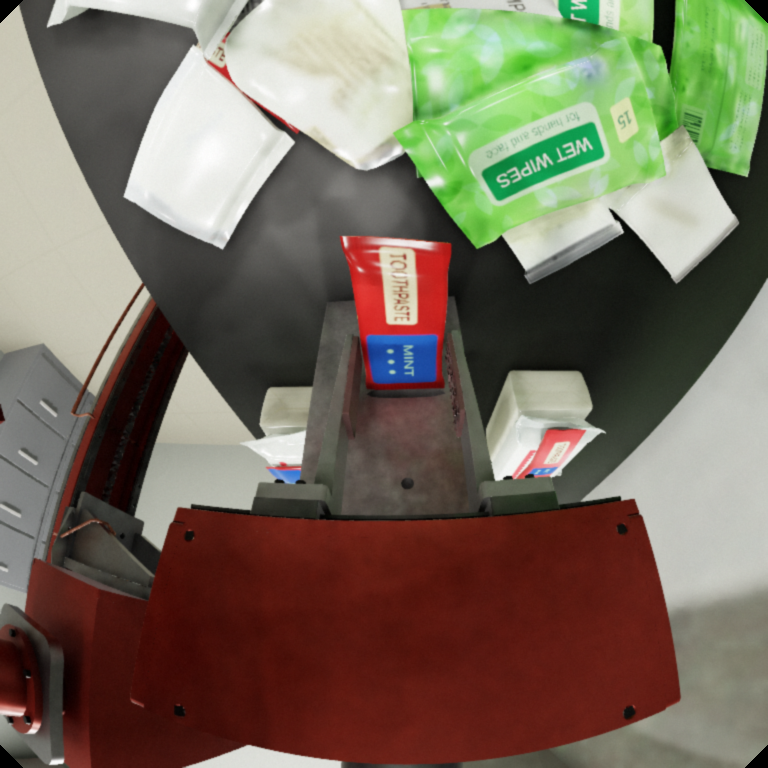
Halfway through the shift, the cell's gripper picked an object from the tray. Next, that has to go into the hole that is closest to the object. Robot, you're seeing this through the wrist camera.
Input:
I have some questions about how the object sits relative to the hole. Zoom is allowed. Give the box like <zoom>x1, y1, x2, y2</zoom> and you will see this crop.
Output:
<zoom>250, 180, 530, 460</zoom>
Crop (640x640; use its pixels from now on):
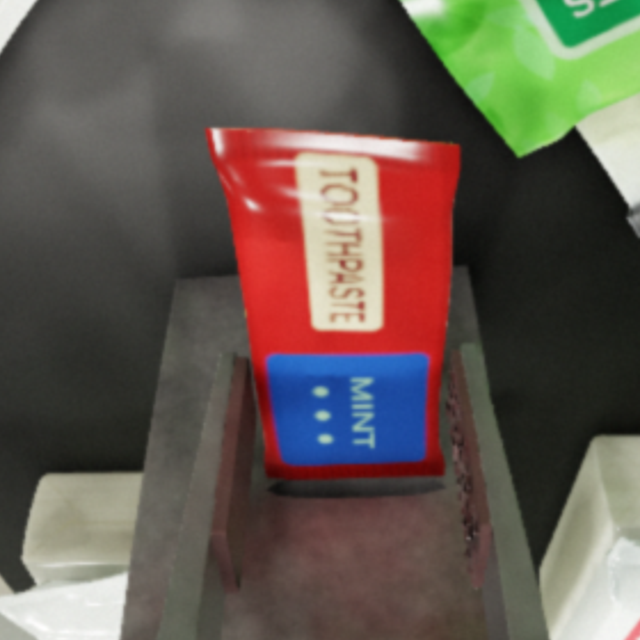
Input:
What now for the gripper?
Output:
Shift the object 0.2 cm toward the camera. Then push it straight in.
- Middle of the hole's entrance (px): [356, 487]
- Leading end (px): [355, 477]
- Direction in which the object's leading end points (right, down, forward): [0.09, 0.59, 0.80]
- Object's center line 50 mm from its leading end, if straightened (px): [348, 346]
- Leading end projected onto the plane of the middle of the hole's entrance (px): [355, 480]
